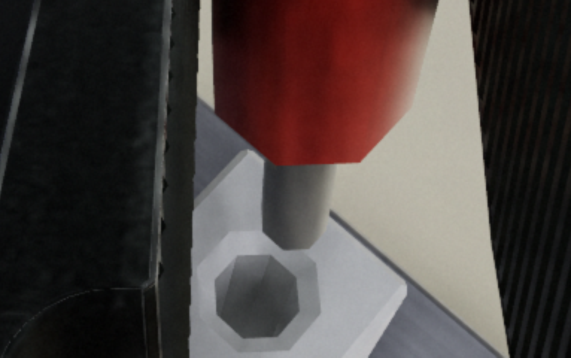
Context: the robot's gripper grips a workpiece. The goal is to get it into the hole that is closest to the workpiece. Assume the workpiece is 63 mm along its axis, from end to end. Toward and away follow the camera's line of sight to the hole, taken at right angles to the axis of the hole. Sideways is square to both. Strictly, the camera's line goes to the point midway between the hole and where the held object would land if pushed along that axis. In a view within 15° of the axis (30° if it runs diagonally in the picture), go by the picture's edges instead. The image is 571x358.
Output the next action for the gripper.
Tilt the workpiece's top 5° to the right, pivoting on its lower end. Move the workpiece 1.4 mm to the left. Then push it straight in.
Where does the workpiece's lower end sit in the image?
x=291, y=238
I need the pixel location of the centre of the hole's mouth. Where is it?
x=258, y=289
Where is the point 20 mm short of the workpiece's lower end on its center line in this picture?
x=301, y=151
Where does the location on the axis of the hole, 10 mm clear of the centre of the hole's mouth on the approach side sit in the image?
x=268, y=258
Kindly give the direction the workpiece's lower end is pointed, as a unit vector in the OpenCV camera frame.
[0.01, 0.59, 0.81]
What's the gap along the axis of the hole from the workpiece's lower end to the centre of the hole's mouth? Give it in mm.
16.1 mm
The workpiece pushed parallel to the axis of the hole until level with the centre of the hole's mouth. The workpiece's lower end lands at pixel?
x=272, y=290
